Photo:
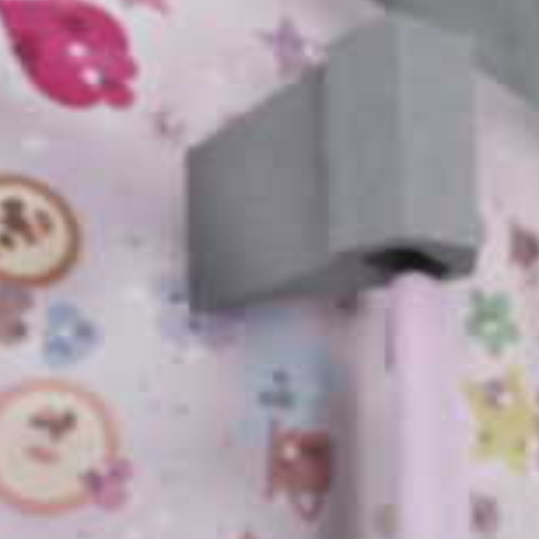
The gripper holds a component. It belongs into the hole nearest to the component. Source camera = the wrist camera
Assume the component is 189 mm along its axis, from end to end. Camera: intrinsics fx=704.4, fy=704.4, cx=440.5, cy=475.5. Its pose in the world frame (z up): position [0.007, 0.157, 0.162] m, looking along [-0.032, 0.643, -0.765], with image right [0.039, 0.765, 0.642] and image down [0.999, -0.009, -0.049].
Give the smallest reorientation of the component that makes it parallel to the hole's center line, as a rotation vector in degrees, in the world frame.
[0, 0, 1]

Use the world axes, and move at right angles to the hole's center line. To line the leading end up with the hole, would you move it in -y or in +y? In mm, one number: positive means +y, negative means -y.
-3.9

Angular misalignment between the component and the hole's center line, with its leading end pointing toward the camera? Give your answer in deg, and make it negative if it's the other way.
0.0

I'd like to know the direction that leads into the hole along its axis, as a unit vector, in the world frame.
[-1.00, 0.00, 0.00]

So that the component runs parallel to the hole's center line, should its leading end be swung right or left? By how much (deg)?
0.8° left

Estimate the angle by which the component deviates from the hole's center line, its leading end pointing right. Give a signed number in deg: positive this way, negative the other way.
0.8
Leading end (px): [421, 278]
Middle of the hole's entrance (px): [407, 265]
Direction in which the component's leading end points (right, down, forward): [-0.03, -1.00, 0.03]
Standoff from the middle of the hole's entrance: 1.7 mm
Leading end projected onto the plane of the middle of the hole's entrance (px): [421, 269]
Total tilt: 0.8°
